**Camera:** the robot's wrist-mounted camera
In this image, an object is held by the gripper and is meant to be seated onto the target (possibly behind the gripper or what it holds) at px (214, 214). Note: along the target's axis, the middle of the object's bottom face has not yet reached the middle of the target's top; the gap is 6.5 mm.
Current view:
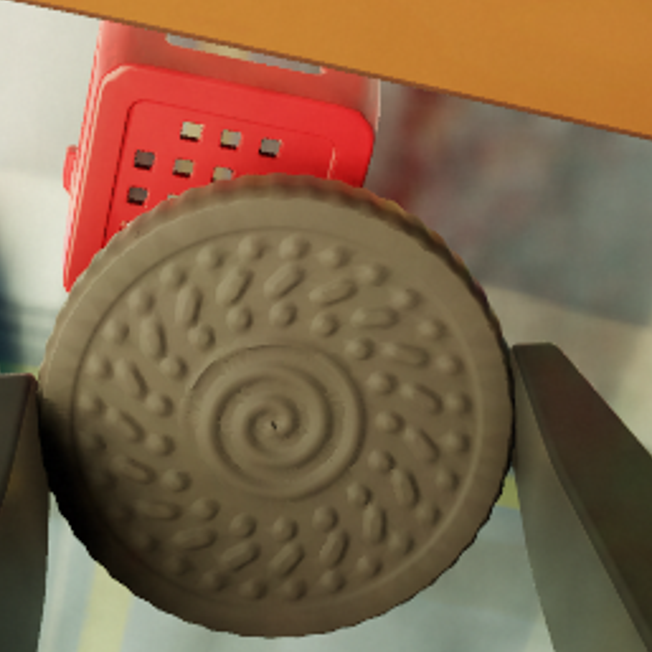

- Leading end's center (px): (273, 389)
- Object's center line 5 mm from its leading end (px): (273, 410)
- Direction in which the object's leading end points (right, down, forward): [0.05, -0.17, 0.98]
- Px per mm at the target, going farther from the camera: 9.0
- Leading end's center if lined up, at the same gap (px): (212, 241)
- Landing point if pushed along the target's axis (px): (272, 355)
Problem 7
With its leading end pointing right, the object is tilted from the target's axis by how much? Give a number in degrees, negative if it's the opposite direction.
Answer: 1
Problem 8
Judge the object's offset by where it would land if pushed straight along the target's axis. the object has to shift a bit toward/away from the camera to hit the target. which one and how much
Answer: toward, 16 mm
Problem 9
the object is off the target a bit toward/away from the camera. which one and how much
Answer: away, 16 mm
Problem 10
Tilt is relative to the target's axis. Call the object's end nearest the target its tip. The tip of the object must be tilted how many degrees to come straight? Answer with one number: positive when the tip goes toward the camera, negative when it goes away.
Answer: +9°
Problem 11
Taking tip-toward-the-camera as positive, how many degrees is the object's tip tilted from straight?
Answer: -9 degrees
